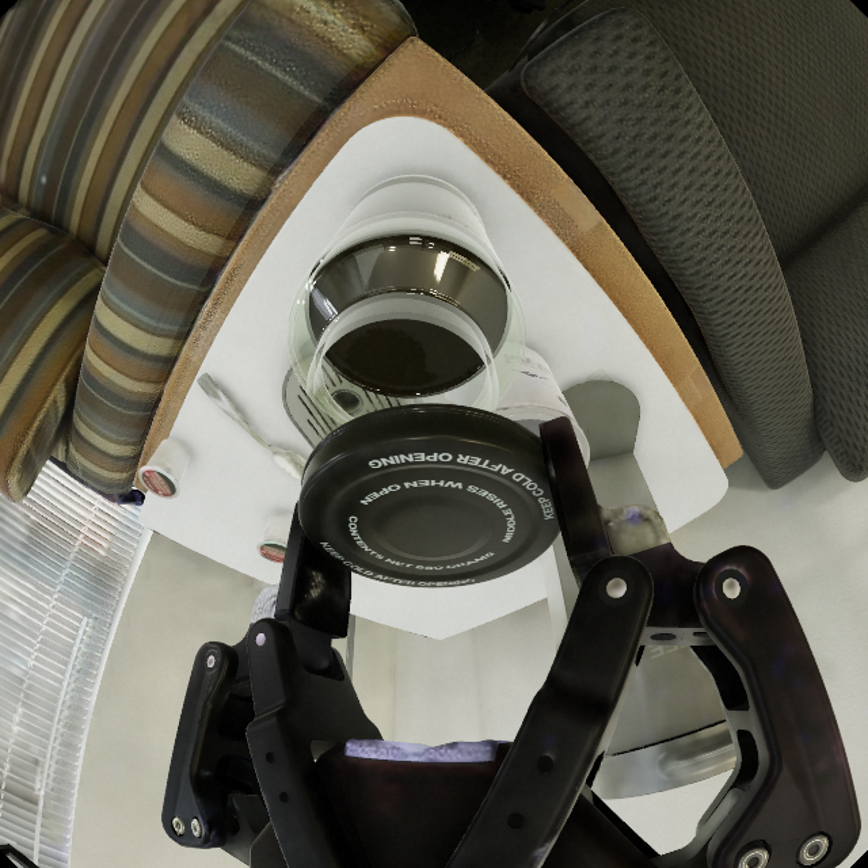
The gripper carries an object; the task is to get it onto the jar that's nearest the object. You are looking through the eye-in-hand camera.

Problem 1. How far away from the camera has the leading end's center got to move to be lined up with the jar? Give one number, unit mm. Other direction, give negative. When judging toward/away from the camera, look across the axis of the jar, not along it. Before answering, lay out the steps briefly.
Leading end at (432, 502), jar at (402, 400)
Gap along the axis ≈ 35.3 mm
Pushed straight on, it lands at (430, 414)
Its miss has a component of 13.7 px away from the camera
Scale that way ≈ 2.47 px/mm
Offset = 13.7 / 2.47 = 5.5 mm
So: -5.5
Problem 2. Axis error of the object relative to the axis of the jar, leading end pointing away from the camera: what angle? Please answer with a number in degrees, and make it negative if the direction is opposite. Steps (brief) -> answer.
If it were straight, the object would be seen about 52° from end-on
It's seen about 54° from end-on
Its back end leans 54 - 52 = 2° away from the camera, so its leading end points toward the camera
So: -2
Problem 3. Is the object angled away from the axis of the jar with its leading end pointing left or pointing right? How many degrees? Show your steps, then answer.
Leading end at (432, 502)
10 mm back along its center line: (431, 535)
If it were straight, that would be at (432, 534)
The difference has a component of 0.9 px left
At about 4.11 px/mm, that's 0.9 / 4.11 = 0.2 mm
Its back end leans asin(0.2 / 10) = 1° that way, so its leading end points right
So: 1° right
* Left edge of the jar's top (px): (306, 399)
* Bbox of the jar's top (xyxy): [306, 312, 499, 466]
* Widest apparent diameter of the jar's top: 193 px
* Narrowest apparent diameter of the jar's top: 154 px
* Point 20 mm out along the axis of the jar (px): (399, 445)
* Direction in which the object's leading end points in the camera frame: [0.00, -0.70, 0.71]
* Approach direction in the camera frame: [-0.02, -0.68, 0.73]
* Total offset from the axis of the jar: 10.4 mm
